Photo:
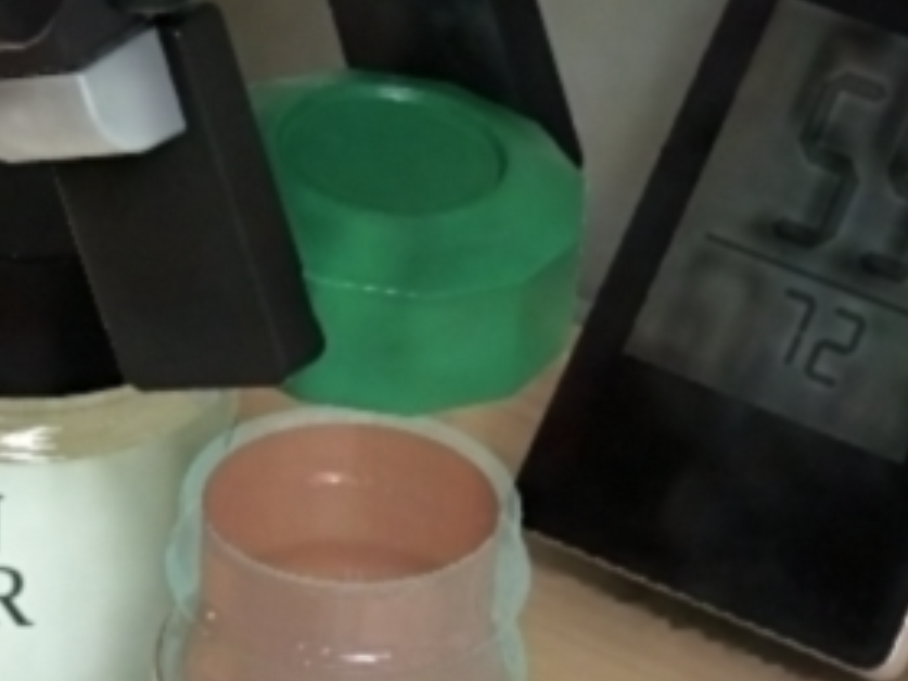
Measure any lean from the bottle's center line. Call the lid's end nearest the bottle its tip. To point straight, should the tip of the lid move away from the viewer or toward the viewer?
toward
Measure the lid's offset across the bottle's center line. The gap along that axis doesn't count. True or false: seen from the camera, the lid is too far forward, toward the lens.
True
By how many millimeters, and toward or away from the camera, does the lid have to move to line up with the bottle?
2.2 mm away from the camera.
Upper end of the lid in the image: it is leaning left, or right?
right
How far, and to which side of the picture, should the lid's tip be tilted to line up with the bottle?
5° to the right
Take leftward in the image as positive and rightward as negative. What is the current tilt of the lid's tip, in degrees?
5°
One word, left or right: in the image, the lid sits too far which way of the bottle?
right
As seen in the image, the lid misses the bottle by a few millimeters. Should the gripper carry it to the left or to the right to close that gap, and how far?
To the left, 0.9 mm
